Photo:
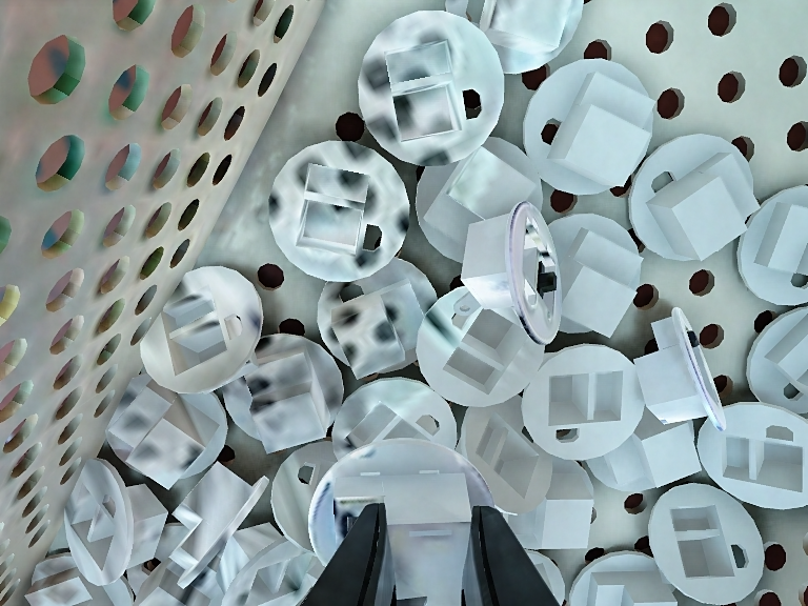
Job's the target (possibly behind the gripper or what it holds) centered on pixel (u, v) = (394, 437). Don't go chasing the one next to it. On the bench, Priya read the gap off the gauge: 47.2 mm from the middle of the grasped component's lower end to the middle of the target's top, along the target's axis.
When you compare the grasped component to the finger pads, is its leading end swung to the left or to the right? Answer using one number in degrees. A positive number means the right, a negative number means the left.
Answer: -4
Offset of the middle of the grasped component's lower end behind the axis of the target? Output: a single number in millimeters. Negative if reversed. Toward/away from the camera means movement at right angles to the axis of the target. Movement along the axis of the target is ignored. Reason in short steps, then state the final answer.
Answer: Leading end at (402, 515), target at (394, 437)
Gap along the axis ≈ 47.2 mm
Pushed straight on, it lands at (391, 403)
Its miss has a component of 34.4 px toward the viewer
Scale that way ≈ 3.44 px/mm
Offset = 34.4 / 3.44 = 10.0 mm
Final answer: -10.0
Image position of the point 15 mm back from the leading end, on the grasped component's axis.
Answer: (405, 575)
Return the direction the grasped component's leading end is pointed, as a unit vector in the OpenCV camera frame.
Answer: [-0.03, -0.27, 0.96]
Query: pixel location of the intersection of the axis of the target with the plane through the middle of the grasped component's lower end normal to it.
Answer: (406, 561)
